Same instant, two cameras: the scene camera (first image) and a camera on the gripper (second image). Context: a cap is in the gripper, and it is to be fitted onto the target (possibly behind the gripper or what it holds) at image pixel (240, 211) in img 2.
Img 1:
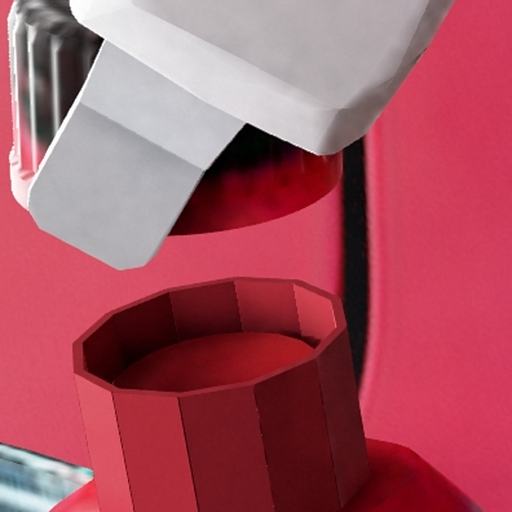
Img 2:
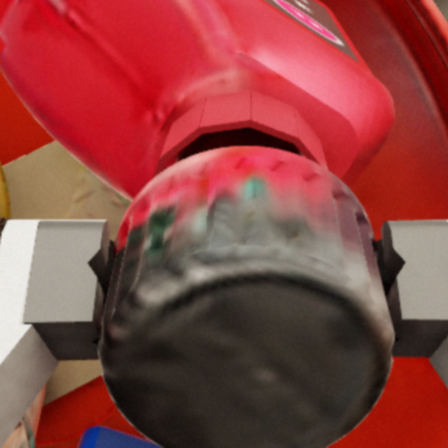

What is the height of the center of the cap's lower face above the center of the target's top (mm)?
23.1 mm
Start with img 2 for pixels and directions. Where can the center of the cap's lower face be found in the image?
(246, 263)
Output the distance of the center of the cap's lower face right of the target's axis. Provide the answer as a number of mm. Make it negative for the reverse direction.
1.5
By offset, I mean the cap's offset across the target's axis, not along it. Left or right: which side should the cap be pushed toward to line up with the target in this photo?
left
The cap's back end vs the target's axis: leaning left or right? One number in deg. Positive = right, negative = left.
1
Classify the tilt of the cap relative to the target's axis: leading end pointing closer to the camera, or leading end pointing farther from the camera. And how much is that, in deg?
Closer, 6 degrees
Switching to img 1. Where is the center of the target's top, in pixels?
(208, 334)
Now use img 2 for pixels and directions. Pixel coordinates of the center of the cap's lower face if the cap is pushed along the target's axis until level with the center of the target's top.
(247, 208)
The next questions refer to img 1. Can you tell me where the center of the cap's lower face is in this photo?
(177, 175)
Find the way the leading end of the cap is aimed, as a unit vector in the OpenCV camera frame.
[0.06, 0.94, 0.34]
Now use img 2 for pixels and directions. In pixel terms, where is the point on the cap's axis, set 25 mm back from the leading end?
(247, 364)
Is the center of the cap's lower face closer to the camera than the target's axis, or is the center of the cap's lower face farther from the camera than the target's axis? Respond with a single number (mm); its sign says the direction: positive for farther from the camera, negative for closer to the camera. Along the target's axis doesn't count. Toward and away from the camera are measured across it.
-0.7
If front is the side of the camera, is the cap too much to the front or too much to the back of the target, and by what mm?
Too much to the front, 0.7 mm.
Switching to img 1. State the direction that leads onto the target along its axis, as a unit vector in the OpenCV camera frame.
[0.16, 0.92, 0.34]
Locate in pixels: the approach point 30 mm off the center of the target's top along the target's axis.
(172, 130)
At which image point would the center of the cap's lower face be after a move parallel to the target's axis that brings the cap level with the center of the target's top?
(204, 330)
